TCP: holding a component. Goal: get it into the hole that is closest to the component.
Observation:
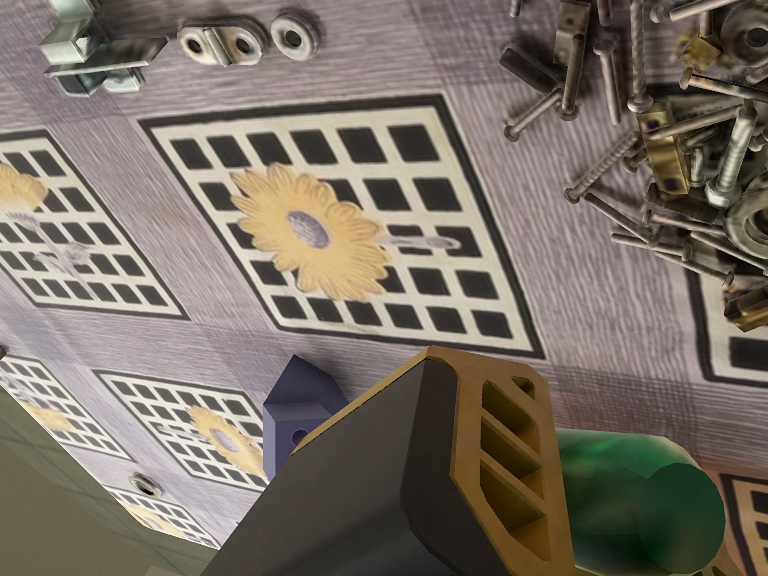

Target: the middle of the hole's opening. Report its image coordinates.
(300, 438)
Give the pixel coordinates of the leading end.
(305, 439)
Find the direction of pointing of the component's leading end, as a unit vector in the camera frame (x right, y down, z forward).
[-0.33, 0.13, 0.94]
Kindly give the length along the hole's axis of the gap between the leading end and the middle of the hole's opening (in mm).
16.7 mm
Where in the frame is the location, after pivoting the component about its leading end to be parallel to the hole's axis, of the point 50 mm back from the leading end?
(334, 474)
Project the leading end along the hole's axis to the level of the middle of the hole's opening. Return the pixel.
(298, 429)
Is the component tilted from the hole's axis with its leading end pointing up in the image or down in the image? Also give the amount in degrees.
down, 11°
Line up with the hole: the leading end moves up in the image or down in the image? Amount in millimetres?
down, 3.9 mm
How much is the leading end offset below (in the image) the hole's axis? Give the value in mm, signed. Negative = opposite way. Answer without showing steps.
-3.9
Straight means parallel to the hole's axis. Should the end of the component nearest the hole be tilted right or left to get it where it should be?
right
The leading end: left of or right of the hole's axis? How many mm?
left, 1.0 mm
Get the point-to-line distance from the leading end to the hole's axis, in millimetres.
4.0 mm
